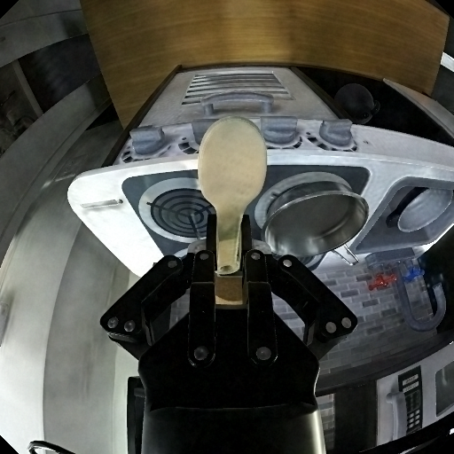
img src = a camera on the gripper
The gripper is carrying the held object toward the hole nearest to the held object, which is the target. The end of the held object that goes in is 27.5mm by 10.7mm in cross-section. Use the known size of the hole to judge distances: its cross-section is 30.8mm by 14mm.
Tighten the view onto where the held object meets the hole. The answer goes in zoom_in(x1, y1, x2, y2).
zoom_in(180, 200, 280, 300)
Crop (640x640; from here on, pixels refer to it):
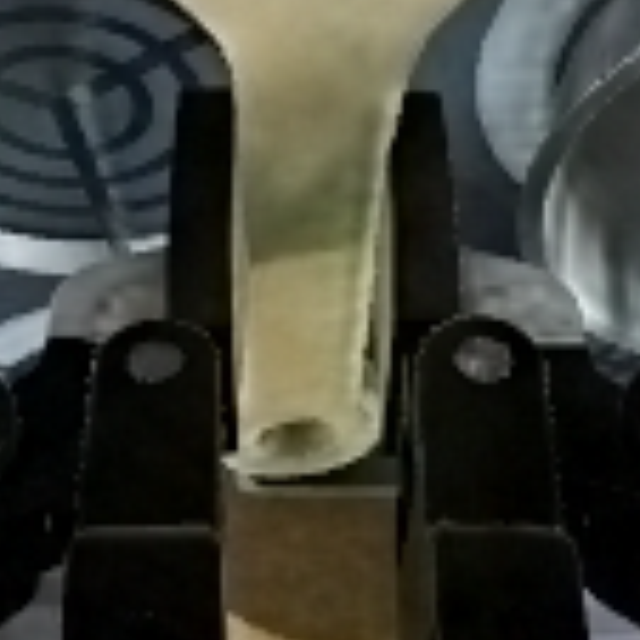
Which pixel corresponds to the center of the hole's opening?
[344, 448]
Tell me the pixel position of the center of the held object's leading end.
[291, 451]
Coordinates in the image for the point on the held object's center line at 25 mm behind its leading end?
[296, 375]
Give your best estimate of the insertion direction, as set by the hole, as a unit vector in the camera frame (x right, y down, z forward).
[-0.03, 0.57, 0.82]
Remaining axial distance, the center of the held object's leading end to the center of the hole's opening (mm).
1 mm
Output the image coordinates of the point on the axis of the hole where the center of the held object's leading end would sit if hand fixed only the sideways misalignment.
[344, 446]
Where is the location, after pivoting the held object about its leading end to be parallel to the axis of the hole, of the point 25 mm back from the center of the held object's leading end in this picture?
[296, 385]
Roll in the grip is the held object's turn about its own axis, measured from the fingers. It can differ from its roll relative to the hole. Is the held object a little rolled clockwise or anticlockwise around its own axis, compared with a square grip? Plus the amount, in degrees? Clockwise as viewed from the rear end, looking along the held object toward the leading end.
Anticlockwise, 7 degrees
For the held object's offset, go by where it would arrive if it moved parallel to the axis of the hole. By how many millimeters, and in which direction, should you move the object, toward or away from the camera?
2 mm away from the camera
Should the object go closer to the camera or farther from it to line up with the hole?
Farther
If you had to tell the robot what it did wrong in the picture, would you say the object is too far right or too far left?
I'd say it's too far left.
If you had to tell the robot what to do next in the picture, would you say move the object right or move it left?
I'd say move it right.
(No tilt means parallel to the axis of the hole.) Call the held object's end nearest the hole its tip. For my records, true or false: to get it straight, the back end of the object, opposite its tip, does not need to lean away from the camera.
True
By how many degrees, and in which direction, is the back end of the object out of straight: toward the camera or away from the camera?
4°, away from the camera
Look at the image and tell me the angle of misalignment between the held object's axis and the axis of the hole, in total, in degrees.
4 degrees
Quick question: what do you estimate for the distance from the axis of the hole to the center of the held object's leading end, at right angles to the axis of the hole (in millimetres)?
9 mm
